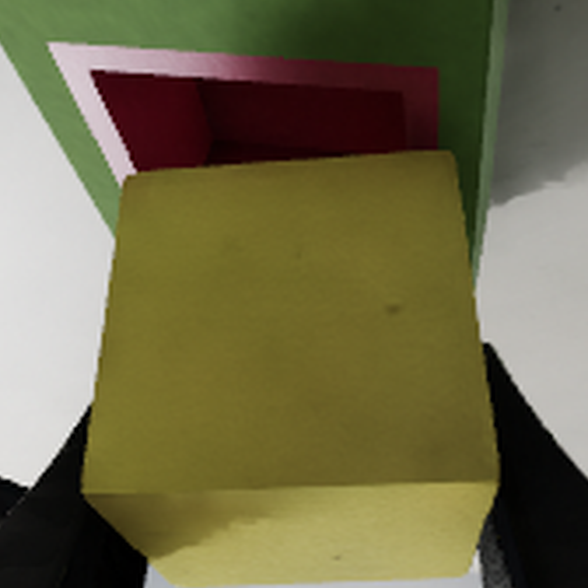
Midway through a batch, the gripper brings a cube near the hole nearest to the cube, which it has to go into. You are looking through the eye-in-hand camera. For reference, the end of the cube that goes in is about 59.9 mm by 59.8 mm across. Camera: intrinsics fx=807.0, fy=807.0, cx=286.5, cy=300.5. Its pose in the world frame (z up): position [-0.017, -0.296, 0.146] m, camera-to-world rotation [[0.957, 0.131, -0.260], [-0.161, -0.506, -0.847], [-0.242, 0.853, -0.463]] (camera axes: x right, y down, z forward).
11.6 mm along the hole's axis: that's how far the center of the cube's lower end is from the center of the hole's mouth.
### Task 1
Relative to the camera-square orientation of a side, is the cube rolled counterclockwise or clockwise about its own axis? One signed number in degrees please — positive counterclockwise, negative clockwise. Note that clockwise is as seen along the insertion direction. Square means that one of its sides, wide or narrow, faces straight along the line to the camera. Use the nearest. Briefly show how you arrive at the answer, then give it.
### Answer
Across its leading end, its midline runs from [160, 264] to [444, 246]
Square to the camera, that would run from [157, 257] to [443, 253]
So it's rolled about 5° counterclockwise
Answer: +5
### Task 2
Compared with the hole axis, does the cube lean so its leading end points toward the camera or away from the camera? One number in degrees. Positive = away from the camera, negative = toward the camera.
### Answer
+6
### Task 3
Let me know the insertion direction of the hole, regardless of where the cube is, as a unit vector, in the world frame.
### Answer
[0.00, 0.00, -1.00]
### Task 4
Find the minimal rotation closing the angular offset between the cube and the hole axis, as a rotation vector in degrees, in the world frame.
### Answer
[1, -15, 0]
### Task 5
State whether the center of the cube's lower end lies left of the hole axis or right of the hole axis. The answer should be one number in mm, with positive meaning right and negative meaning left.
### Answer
+11.3
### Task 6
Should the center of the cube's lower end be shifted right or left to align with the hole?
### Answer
left
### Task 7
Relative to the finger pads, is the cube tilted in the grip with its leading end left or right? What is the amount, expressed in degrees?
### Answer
0°
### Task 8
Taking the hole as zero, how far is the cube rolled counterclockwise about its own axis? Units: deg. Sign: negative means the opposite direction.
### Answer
-2
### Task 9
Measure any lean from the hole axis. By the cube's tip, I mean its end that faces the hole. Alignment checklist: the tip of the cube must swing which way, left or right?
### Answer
right
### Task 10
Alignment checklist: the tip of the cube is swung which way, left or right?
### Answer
left
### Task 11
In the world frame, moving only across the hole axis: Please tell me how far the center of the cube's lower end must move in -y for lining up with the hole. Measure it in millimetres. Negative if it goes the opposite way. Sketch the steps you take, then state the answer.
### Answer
Move right ≈ -11.3 mm, along [0.94, -0.33, 0.00]
Move away from the camera ≈ -4.1 mm, along [-0.33, -0.94, 0.00]
y: -11.3 × -0.33 + -4.1 × -0.94 = 7.6 mm
Answer: -7.6
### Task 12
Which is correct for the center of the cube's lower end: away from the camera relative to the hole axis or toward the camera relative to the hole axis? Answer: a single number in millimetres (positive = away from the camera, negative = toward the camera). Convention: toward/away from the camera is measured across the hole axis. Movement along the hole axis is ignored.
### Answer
+4.1
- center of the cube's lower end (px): [300, 255]
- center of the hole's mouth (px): [265, 185]
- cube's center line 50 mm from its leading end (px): [303, 487]
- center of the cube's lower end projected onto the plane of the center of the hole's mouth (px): [312, 211]
